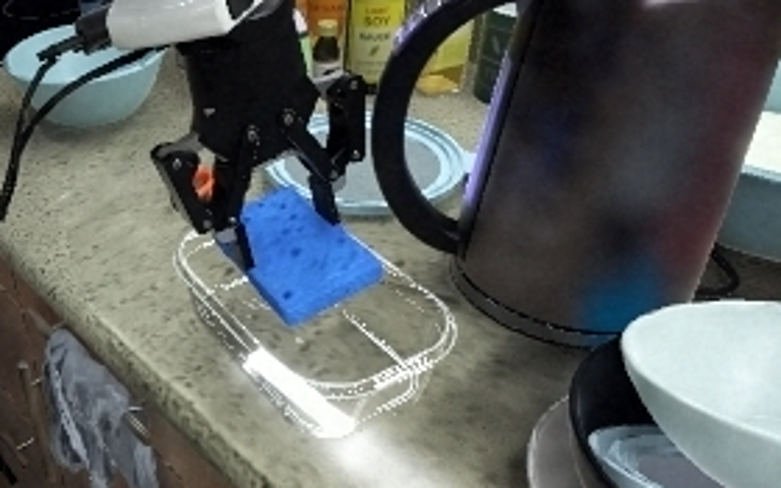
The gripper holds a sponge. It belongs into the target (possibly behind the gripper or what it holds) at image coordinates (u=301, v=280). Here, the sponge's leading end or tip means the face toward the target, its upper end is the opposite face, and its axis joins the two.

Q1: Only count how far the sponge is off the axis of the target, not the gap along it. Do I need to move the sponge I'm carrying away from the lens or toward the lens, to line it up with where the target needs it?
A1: I need to move it toward the lens.

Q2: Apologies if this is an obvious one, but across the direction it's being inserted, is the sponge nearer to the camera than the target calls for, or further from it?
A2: further

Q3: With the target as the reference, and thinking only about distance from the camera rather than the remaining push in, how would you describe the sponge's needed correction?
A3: Closer to the camera

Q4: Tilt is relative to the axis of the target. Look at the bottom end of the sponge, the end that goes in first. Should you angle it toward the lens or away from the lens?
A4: toward

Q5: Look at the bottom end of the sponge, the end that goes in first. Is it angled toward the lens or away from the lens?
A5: away

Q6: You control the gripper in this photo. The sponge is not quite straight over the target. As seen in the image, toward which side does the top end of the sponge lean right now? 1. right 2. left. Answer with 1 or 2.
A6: 2

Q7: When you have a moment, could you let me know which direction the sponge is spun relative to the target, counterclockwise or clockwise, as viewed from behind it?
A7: Clockwise

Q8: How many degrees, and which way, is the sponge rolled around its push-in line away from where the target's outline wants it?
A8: 5° clockwise.

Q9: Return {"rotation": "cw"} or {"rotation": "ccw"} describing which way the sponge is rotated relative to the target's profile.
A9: {"rotation": "cw"}

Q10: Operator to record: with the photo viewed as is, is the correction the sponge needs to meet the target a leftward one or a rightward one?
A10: Rightward

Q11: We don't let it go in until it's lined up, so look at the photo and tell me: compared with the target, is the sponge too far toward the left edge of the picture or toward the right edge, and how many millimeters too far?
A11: Toward the left edge, 7.6 mm
